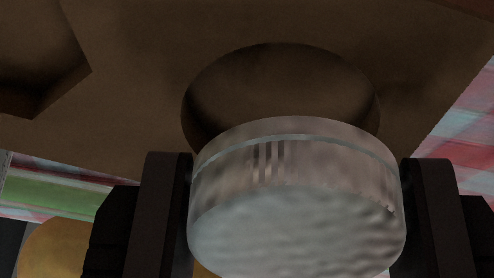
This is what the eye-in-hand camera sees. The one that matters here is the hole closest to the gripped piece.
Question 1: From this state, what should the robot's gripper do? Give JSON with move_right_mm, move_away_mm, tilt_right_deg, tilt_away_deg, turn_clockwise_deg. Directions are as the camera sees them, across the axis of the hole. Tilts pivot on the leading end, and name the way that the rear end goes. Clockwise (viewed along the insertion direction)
{"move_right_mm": -2.4, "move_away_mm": 0.6, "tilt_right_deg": 1, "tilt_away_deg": -6, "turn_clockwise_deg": 0}
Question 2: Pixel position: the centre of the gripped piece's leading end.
(293, 181)
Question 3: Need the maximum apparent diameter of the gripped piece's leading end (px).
207
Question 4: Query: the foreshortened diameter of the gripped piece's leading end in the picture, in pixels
116
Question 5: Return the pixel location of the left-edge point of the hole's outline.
(181, 125)
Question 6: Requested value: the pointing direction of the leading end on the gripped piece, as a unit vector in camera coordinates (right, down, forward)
[0.04, -0.79, 0.62]
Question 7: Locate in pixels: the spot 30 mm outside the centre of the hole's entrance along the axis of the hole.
(280, 256)
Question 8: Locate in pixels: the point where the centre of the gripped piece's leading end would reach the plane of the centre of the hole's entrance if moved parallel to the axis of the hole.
(292, 120)
